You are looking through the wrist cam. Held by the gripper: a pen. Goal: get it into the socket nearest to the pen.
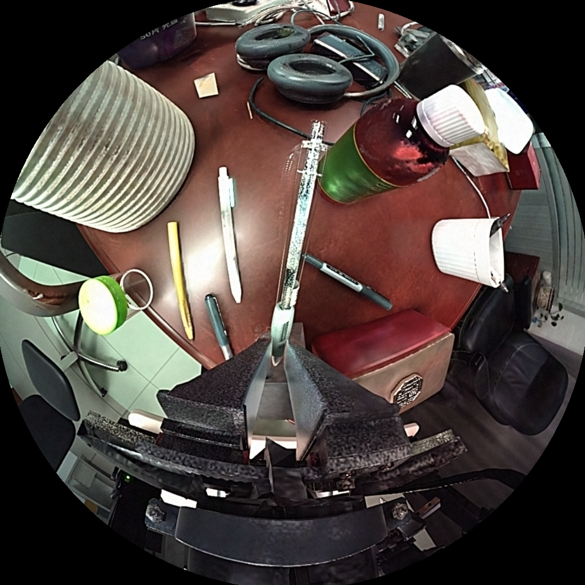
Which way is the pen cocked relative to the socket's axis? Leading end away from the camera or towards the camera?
Away

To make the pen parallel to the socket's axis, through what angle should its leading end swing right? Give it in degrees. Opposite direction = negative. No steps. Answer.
+10
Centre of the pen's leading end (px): (274,364)
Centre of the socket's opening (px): (265,374)
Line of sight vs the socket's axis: 53 degrees
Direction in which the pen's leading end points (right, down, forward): [-0.16, 0.78, 0.60]
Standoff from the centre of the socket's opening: 8 mm
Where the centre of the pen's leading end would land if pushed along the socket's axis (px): (276,372)
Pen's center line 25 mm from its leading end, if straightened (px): (268,333)
